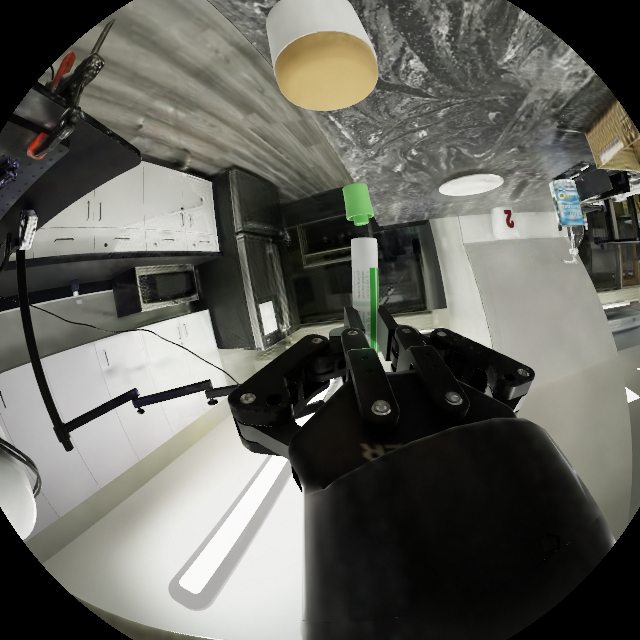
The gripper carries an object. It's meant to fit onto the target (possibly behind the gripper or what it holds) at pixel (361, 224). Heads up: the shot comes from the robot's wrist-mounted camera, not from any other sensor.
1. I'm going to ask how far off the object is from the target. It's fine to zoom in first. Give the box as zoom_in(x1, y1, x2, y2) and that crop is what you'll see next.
zoom_in(320, 190, 420, 290)
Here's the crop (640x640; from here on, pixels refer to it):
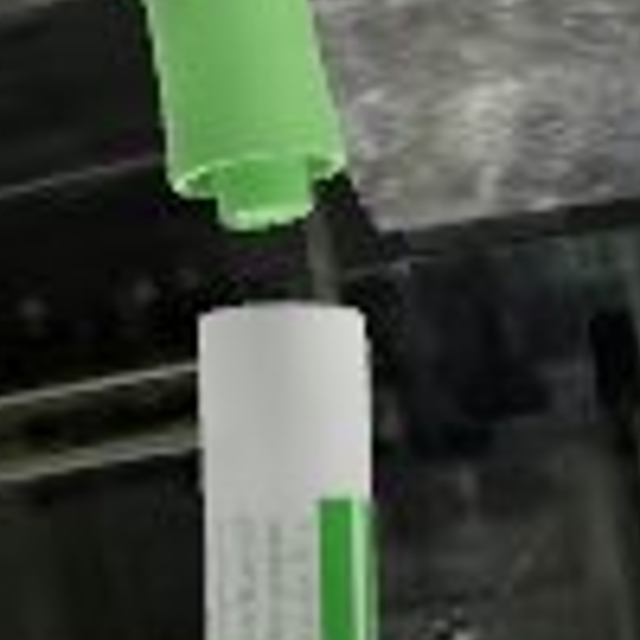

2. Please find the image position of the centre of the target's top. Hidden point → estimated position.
(267, 218)

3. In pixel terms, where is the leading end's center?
(281, 314)

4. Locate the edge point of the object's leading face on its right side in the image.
(364, 312)

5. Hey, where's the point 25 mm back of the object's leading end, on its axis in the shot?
(290, 558)

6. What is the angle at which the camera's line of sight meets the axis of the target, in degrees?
79°

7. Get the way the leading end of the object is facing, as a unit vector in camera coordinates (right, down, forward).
[-0.04, -0.99, -0.17]

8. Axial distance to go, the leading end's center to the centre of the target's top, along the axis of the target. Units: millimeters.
11.1 mm

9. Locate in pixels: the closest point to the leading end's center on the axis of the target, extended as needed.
(285, 320)

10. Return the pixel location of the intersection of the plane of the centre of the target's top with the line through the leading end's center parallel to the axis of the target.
(262, 210)

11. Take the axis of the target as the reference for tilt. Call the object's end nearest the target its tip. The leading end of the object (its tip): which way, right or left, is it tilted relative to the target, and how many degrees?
Right, 7°

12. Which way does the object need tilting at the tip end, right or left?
Left

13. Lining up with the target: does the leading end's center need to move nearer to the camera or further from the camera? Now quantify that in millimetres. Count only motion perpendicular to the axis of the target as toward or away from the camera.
Can't tell exactly from this view: somewhere between 7.0 mm nearer and 8.0 mm further. A closer look or another angle would help.
